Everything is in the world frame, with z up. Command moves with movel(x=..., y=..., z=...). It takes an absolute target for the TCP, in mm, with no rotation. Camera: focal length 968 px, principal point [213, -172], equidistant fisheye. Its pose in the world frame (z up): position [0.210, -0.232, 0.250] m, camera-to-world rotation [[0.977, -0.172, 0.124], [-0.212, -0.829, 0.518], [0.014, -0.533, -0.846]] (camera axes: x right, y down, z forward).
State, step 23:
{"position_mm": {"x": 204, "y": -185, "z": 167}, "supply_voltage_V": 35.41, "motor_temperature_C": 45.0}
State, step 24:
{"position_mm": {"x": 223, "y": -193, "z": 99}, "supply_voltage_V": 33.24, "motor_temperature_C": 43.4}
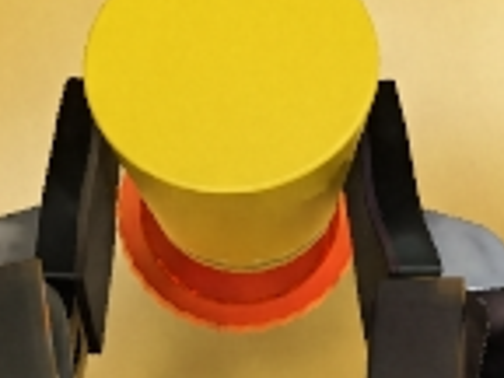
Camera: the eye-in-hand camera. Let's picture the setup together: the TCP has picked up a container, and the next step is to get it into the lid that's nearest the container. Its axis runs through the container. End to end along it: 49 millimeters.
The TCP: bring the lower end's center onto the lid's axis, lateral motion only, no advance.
movel(x=222, y=-195, z=99)
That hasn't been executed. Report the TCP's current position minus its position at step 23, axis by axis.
{"x": 19, "y": -8, "z": -68}
